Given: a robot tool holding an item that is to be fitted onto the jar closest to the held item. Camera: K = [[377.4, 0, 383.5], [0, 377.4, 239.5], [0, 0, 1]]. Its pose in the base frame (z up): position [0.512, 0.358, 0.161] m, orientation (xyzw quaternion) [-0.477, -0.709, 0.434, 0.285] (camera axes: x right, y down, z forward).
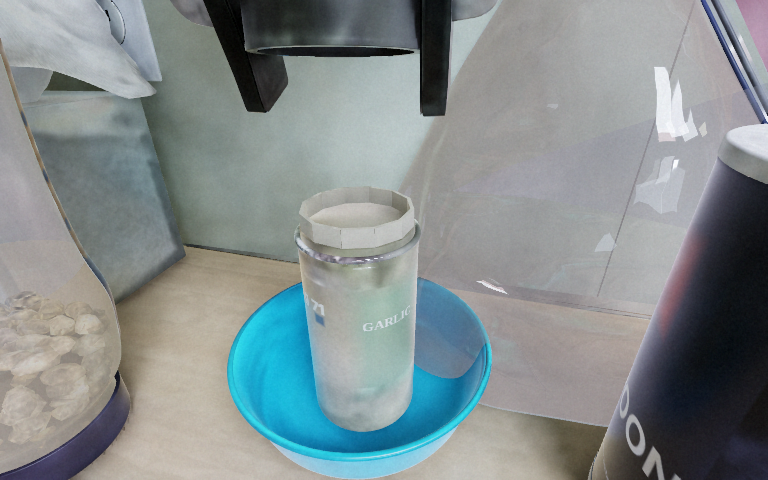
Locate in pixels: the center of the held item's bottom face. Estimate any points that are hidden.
(337, 52)
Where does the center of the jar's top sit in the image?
(357, 205)
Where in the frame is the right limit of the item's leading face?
(423, 53)
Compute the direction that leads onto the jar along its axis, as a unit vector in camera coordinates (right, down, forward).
[0.01, 0.89, 0.46]
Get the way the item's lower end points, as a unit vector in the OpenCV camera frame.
[0.00, 0.92, 0.39]
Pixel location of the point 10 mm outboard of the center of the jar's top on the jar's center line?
(355, 180)
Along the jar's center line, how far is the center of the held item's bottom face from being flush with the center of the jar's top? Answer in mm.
53 mm
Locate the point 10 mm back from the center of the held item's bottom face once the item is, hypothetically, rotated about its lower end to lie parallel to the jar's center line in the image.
(334, 12)
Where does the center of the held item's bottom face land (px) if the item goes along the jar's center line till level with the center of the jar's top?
(347, 220)
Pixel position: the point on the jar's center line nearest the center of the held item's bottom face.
(349, 51)
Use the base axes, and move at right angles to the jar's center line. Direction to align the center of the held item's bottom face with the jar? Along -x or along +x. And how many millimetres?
14 mm -x
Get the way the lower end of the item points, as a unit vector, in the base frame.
[0.07, 0.02, -1.00]
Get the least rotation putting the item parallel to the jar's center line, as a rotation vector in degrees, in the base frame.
[-1, 4, 0]
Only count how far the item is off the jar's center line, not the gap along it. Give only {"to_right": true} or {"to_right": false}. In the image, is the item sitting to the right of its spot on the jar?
{"to_right": false}
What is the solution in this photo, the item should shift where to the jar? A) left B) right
B
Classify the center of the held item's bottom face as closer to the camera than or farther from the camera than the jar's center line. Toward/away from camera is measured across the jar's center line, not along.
closer
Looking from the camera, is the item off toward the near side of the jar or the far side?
Near side
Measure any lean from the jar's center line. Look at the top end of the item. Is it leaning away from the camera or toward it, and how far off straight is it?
Away from the camera, 4.3 degrees
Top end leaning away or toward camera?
away
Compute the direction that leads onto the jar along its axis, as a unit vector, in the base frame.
[0.00, 0.00, -1.00]
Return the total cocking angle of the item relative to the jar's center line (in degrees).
4.4
